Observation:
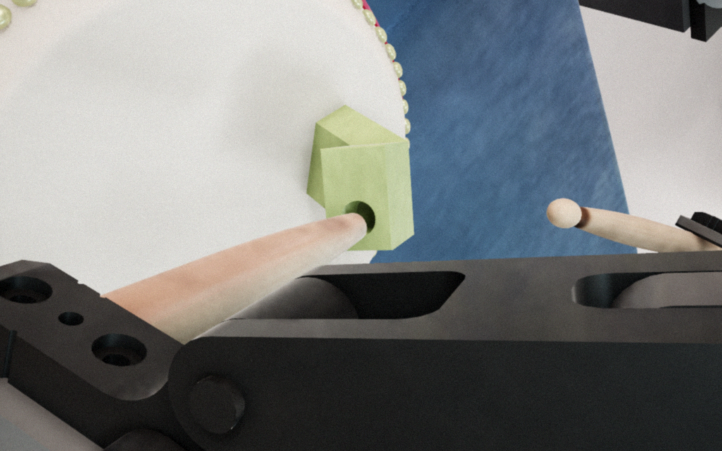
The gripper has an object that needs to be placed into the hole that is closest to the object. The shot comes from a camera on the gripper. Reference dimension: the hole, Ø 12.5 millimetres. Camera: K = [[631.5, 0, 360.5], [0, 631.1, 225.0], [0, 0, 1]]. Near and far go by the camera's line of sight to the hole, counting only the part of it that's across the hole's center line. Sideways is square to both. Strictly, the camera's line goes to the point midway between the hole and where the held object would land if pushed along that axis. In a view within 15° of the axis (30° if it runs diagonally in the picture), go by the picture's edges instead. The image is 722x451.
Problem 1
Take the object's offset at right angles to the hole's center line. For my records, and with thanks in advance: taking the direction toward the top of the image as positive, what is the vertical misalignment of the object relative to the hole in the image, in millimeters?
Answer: -2 mm
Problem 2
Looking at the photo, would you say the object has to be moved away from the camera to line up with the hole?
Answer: Yes
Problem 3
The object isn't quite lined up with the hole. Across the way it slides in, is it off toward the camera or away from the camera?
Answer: toward
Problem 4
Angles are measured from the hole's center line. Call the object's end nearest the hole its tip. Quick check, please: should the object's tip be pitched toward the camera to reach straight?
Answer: No
